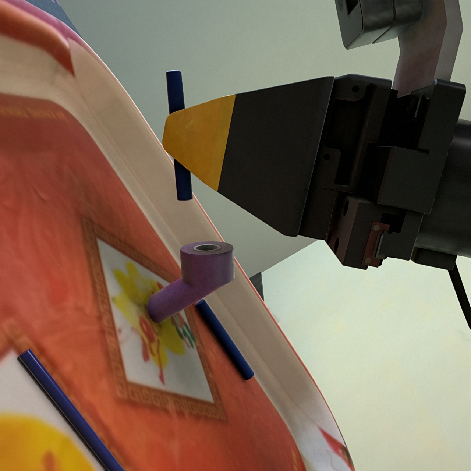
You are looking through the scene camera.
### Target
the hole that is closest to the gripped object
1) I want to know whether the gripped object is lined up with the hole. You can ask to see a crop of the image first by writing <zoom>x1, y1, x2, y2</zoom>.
<zoom>110, 140, 250, 280</zoom>
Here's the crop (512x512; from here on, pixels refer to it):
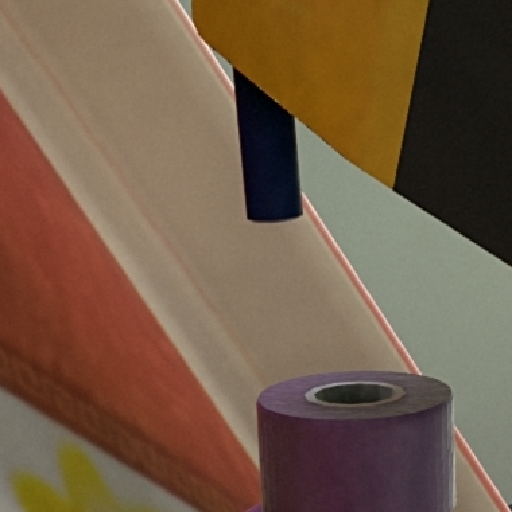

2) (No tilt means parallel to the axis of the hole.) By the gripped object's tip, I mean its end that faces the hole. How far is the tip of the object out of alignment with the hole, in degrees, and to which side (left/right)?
2.5 degrees, right

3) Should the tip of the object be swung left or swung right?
It should be swung left.

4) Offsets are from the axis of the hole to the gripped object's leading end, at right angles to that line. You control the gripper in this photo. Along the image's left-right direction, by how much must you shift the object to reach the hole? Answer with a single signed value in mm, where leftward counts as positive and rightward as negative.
-9 mm

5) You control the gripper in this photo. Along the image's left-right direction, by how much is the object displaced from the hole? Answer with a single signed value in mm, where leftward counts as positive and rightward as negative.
+9 mm

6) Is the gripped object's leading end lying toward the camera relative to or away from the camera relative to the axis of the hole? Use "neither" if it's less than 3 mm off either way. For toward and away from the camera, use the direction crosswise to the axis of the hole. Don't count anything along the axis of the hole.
away

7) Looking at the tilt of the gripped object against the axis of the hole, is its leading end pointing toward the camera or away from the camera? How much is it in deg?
1.9° toward

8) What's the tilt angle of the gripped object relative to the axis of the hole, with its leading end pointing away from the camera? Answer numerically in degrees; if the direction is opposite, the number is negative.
-1.9
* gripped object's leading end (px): (275, 220)
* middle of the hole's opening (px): (355, 393)
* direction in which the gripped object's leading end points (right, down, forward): [0.07, 0.98, 0.20]
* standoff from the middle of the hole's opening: 21 mm
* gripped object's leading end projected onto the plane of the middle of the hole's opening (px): (283, 385)
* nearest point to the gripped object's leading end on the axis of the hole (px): (348, 225)
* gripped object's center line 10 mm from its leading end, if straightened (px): (271, 138)
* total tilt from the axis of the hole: 3.2°
